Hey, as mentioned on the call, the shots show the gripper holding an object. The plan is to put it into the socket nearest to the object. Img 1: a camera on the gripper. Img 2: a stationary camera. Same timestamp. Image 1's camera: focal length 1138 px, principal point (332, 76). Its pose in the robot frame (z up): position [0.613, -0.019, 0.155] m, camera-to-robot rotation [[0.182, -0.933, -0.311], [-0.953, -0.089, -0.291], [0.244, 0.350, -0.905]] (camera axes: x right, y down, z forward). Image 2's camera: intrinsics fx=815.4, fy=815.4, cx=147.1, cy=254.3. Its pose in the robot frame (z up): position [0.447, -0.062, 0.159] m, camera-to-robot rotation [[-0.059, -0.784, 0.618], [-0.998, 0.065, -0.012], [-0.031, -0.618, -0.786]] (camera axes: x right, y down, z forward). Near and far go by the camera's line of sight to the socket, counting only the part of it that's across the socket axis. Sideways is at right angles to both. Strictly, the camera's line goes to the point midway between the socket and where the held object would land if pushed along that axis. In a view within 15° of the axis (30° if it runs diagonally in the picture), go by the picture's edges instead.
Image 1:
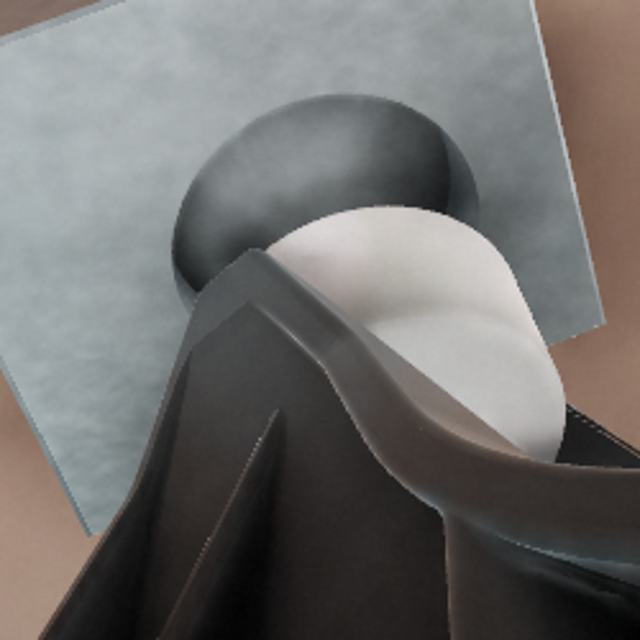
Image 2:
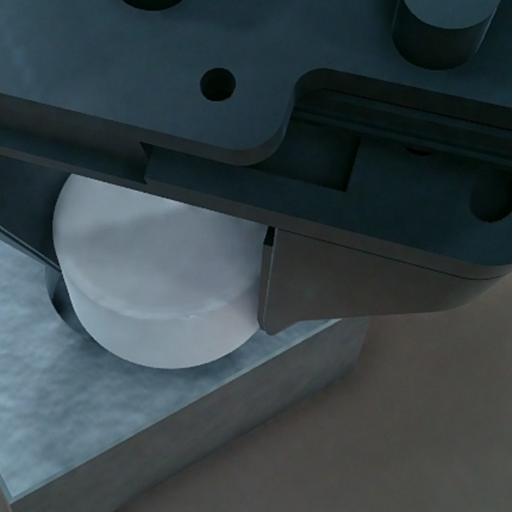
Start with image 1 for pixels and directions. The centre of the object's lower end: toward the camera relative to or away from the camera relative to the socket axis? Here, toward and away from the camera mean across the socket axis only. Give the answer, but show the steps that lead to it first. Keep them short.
Image 1: leading end at (369, 334), socket at (330, 241)
Image 2: leading end at (172, 271), socket at (147, 265)
Let g be the gap along the axis, d the offset away from image 1's camera, and s the offset to the right in image 1
s ≈ -0.9 mm
In image 1 it looks 12.6 mm out along the axis: 0.53 g + 0.85 d = 12.6
In image 2 it looks -1.3 mm out along the axis: 0.61 g - 0.65 d + 0.45 s = -1.3
Solving: g = 8.6 mm, d = 9.5 mm
Answer: Away

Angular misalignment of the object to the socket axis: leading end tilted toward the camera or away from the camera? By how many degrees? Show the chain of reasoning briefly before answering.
Leading end at (369, 334)
10 mm back along its center line: (385, 389)
If it were straight, that would be at (392, 380)
The difference has a component of 5.1 px away from the camera
At about 6.69 px/mm, that's 5.1 / 6.69 = 0.8 mm
Its tail end leans asin(0.8 / 10) = 5° that way, so its leading end points toward the camera
Answer: 5° toward

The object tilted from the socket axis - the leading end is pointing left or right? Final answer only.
Right
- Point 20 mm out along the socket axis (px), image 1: (373, 325)
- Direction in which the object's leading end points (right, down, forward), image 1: [-0.16, -0.46, 0.87]
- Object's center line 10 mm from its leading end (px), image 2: (169, 244)
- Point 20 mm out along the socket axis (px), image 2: (143, 199)
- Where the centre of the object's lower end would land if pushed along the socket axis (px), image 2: (172, 298)
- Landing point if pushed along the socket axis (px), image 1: (351, 298)
